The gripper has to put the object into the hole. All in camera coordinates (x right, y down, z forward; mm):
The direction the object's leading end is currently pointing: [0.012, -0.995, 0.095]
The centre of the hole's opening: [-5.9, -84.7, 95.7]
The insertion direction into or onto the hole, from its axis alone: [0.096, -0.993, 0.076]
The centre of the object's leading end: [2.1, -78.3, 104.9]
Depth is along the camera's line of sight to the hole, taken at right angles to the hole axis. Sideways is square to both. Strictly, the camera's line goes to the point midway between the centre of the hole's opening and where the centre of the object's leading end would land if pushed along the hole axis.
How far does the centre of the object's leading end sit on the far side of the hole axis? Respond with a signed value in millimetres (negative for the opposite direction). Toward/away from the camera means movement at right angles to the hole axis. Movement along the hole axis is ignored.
8.7

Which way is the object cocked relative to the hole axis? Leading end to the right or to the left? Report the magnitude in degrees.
4.6 deg left

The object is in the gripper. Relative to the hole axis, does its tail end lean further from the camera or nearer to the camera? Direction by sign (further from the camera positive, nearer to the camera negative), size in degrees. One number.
-1.6

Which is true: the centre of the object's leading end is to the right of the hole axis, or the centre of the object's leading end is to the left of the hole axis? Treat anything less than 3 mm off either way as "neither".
Right
